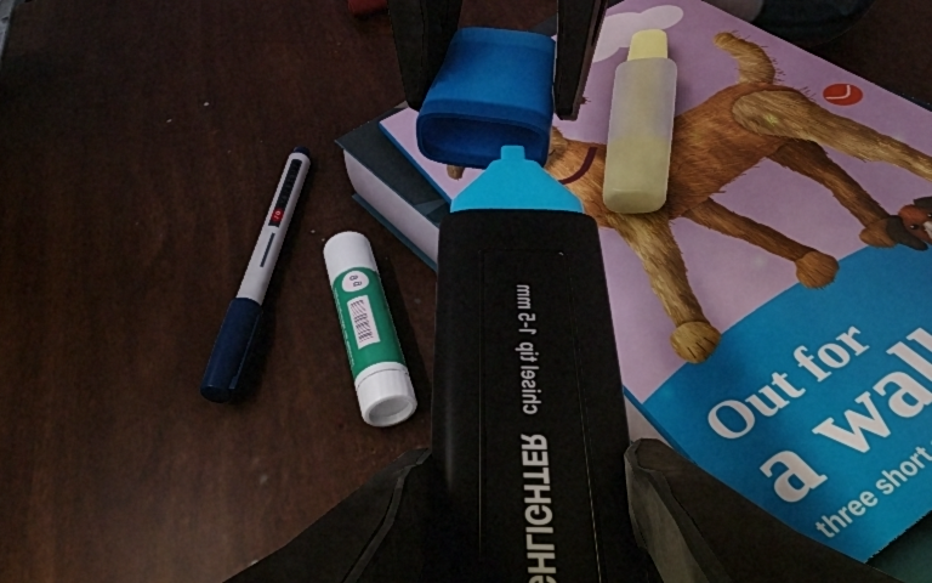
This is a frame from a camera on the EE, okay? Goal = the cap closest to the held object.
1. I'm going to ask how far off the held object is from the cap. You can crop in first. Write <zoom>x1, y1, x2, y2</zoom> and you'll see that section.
<zoom>370, 0, 680, 310</zoom>
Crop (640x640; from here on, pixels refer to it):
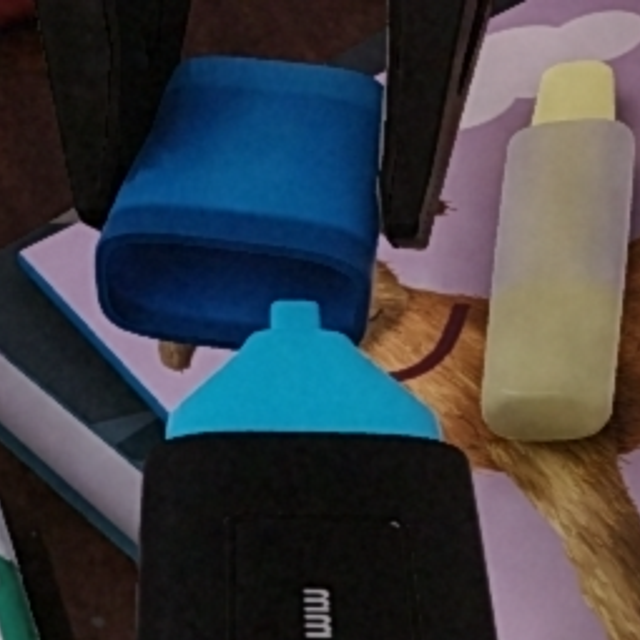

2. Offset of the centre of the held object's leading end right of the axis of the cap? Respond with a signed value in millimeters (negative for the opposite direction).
6.2

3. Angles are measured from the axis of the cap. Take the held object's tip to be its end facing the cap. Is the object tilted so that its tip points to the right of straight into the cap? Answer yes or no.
no

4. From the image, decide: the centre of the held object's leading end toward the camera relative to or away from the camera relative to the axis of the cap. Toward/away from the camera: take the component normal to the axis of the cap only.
toward

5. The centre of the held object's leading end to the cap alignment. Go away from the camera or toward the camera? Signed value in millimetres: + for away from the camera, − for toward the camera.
1.9

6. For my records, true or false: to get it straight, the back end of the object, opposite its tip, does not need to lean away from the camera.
False

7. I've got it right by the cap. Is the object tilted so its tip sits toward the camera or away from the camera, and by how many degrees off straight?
Tip away from the camera, 5°

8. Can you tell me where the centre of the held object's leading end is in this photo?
(294, 305)

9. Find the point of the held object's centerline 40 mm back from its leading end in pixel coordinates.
(311, 625)

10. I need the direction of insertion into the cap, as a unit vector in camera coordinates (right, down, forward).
[0.19, -0.78, 0.60]

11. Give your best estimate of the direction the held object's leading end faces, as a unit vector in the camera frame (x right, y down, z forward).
[0.01, -0.75, 0.66]
